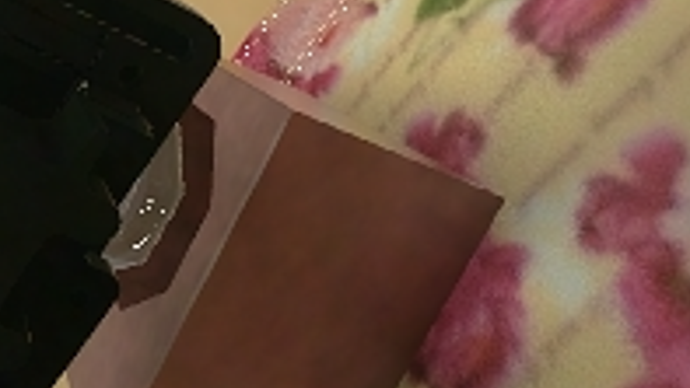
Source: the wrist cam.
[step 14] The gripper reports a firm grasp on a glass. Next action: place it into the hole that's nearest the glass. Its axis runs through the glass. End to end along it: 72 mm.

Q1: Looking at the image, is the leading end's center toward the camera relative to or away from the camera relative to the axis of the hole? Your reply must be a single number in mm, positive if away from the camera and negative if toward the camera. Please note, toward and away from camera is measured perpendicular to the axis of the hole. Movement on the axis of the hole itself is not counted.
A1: +8.0
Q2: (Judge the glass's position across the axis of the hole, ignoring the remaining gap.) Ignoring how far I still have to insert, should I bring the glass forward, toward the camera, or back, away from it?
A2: I should bring it forward.
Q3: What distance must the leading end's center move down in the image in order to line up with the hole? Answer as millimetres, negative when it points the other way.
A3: +0.5
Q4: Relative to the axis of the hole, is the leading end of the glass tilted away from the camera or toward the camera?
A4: away
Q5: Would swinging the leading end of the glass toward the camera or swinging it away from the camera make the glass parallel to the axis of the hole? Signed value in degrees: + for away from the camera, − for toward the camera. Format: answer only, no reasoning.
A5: -16
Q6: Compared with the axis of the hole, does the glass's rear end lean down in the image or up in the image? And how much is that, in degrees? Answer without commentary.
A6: down, 1 degree
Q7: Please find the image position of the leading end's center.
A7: x=120, y=183
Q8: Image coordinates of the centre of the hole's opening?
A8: x=153, y=199
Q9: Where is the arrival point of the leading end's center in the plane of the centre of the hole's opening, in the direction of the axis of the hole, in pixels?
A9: x=141, y=192
